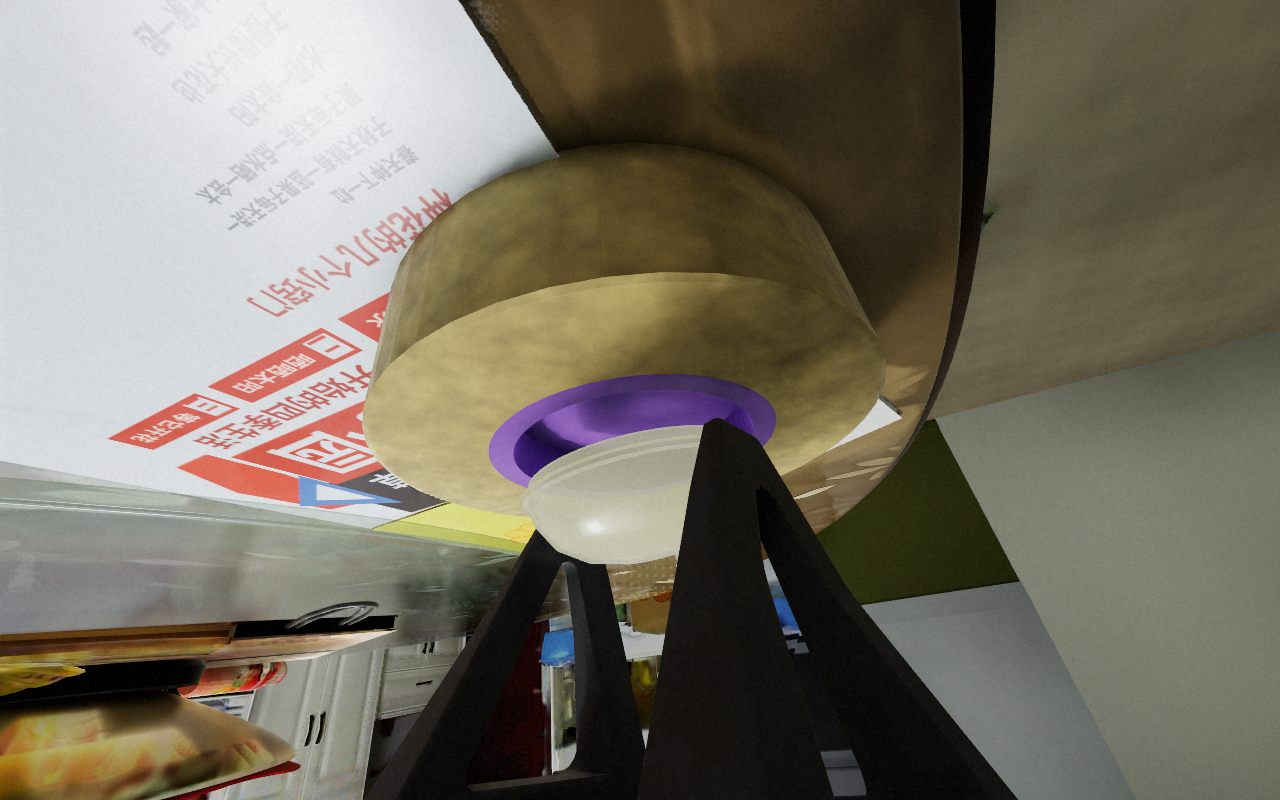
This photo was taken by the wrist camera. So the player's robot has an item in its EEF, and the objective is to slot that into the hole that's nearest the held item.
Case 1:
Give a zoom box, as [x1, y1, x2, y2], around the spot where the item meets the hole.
[370, 290, 800, 720]
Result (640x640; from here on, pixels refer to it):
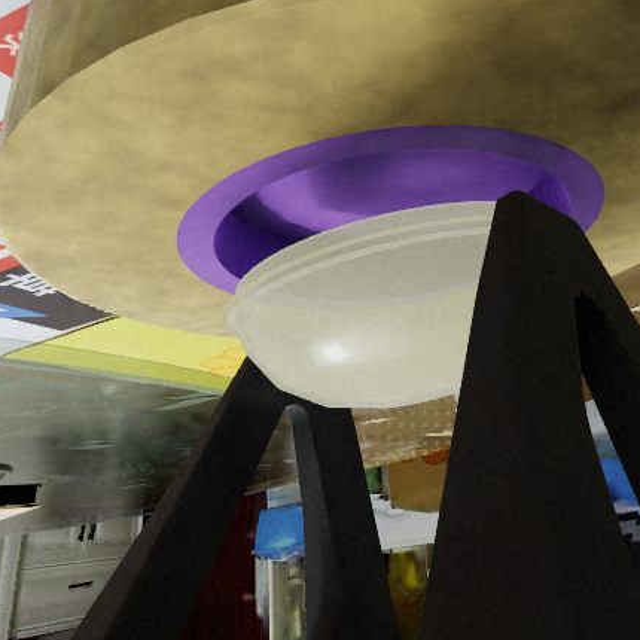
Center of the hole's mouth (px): (395,241)
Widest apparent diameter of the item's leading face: 328 px
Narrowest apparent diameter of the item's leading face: 95 px
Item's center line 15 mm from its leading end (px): (419,359)
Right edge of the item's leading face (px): (553,236)
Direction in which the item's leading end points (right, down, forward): [-0.21, -0.88, 0.43]
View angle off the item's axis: 73.8°
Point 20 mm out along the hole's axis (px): (409,352)
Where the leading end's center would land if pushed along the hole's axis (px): (394,230)
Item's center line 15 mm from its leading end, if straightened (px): (411,360)
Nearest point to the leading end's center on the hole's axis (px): (400,280)

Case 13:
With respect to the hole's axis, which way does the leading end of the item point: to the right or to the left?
Left

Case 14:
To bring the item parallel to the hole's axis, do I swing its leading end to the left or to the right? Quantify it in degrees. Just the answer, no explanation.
5.1° right

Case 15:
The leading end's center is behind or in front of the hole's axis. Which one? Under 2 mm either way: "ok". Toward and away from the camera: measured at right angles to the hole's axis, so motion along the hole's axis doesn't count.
In front

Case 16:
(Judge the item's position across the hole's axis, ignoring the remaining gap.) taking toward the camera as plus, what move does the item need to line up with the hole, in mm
-4.8 mm
